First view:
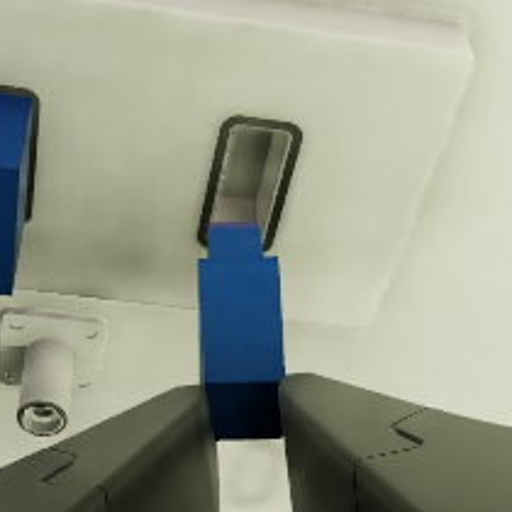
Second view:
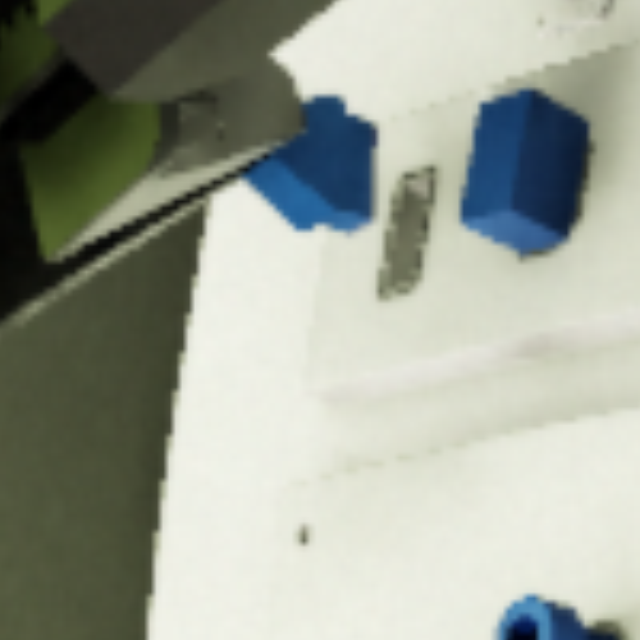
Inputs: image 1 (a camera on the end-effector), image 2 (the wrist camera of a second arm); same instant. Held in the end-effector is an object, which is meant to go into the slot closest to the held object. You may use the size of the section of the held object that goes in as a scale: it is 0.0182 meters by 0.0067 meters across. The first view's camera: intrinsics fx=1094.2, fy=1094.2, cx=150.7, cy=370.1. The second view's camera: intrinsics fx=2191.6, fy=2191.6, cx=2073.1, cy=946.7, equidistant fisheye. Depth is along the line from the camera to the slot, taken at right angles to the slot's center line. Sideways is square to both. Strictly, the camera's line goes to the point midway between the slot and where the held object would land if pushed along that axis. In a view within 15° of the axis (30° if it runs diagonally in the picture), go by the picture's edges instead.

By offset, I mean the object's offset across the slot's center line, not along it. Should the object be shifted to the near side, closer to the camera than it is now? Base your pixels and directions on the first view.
Yes
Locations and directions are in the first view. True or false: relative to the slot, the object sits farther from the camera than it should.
True
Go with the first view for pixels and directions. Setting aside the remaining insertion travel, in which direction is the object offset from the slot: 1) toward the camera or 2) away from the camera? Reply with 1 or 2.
2
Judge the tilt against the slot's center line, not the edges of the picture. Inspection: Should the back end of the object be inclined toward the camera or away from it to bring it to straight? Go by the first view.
The back end should be inclined 4° away from the camera.
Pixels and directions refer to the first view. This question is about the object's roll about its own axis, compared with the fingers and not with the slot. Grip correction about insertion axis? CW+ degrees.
-7°
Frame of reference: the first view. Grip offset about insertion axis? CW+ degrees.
+7°
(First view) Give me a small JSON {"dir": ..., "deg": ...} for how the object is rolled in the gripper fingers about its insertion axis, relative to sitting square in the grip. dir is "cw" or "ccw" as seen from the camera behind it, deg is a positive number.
{"dir": "cw", "deg": 7}
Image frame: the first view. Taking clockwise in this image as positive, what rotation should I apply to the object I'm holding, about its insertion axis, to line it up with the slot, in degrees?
+10°
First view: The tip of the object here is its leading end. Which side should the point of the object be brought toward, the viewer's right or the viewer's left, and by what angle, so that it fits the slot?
The viewer's right, 2°
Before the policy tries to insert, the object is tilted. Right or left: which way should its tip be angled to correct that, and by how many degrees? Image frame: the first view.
Right, 2 degrees
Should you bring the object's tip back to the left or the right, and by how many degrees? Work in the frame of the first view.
The right, 2°
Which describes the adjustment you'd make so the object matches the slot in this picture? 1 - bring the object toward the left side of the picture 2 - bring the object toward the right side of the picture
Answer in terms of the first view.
2
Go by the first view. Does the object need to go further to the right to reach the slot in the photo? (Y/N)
Y
